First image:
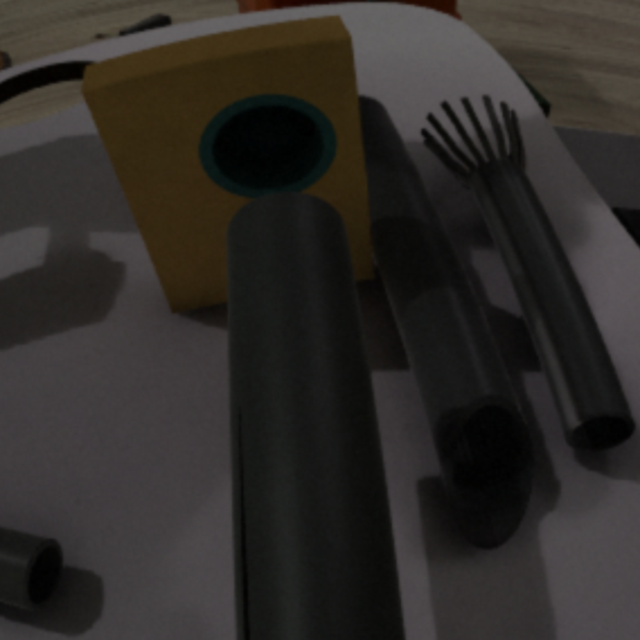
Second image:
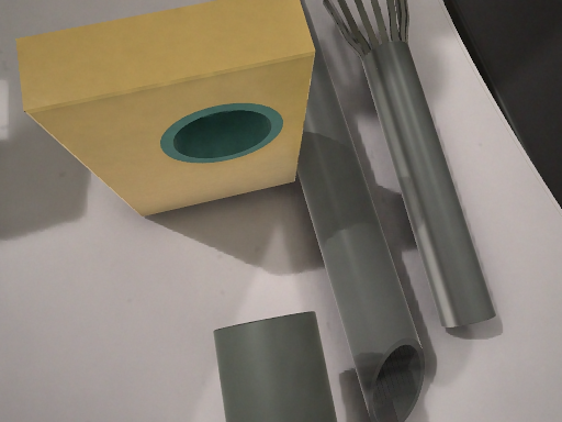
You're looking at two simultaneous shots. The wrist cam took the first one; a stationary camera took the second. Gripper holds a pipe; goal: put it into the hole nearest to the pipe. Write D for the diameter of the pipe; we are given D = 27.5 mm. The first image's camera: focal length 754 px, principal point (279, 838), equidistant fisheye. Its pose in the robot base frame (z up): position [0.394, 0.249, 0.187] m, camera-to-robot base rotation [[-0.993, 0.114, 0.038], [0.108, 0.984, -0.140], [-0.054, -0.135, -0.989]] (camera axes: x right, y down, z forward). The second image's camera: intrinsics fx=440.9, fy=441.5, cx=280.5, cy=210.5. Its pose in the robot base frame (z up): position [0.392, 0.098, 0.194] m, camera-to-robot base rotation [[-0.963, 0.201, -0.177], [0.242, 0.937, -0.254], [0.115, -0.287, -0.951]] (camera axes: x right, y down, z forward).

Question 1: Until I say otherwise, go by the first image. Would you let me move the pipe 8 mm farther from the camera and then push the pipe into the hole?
No. Swing the pipe's back end 3° right, pivoting on its leading end. Then make that move, and slide it straight in.
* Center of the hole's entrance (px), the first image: (268, 148)
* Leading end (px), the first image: (286, 236)
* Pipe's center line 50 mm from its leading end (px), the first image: (300, 381)
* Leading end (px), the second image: (264, 320)
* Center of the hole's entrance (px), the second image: (223, 136)
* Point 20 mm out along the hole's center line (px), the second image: (237, 194)
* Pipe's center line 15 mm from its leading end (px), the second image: (274, 379)
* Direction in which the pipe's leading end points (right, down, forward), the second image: [-0.18, -0.95, 0.26]
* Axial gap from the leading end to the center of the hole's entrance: 59 mm
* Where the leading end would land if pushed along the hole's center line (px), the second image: (219, 126)
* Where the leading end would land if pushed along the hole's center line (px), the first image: (262, 128)

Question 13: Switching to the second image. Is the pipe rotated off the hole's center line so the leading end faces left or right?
Right
